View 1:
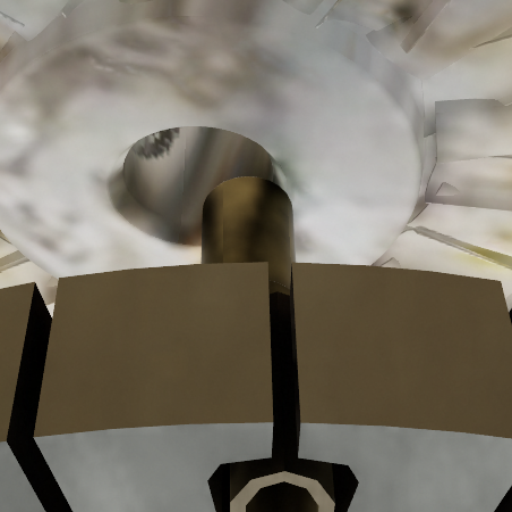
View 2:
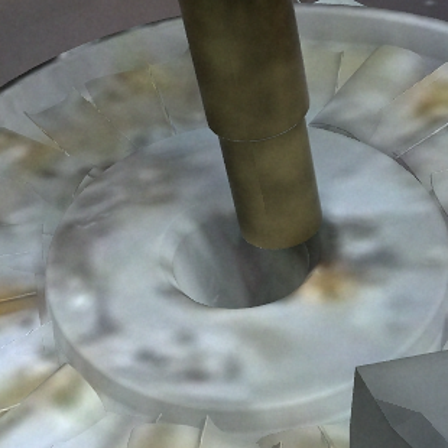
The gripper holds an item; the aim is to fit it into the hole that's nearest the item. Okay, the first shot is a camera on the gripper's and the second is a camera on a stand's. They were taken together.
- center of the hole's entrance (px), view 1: x=197, y=190
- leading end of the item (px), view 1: x=247, y=210
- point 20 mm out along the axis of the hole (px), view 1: x=192, y=302
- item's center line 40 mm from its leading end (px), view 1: x=250, y=427
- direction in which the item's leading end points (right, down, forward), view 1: [0.02, -0.68, 0.73]
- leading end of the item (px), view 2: x=281, y=224
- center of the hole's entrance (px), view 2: x=238, y=248
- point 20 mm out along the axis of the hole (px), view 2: x=228, y=156
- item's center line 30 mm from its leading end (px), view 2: x=248, y=65
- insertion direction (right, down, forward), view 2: [0.23, 0.69, 0.69]
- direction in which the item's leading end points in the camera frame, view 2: [0.31, 0.76, 0.57]
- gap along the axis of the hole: 0.0014 m
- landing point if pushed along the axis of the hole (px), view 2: x=281, y=230
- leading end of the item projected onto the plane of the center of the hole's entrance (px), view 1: x=247, y=203
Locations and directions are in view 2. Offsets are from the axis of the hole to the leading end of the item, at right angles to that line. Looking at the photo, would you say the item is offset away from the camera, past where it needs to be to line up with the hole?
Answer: Yes
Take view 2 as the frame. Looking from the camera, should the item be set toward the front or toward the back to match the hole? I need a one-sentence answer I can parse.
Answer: It should be set toward the front.
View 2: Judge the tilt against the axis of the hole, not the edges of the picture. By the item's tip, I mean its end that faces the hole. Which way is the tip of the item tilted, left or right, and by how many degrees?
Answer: Right, 6.0 degrees
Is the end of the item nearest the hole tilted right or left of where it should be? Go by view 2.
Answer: right
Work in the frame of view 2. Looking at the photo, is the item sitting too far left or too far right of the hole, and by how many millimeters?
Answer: Too far right, 7.1 mm
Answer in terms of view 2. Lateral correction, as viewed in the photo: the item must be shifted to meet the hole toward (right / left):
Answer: Left
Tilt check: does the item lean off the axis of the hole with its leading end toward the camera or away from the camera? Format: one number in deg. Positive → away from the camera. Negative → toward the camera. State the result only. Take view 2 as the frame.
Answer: -7.0
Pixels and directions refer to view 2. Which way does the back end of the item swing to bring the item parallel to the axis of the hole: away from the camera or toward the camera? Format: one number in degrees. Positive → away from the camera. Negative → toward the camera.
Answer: -7.0
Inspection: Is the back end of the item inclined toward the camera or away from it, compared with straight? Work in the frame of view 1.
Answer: The back end is inclined 9.2° toward the camera.
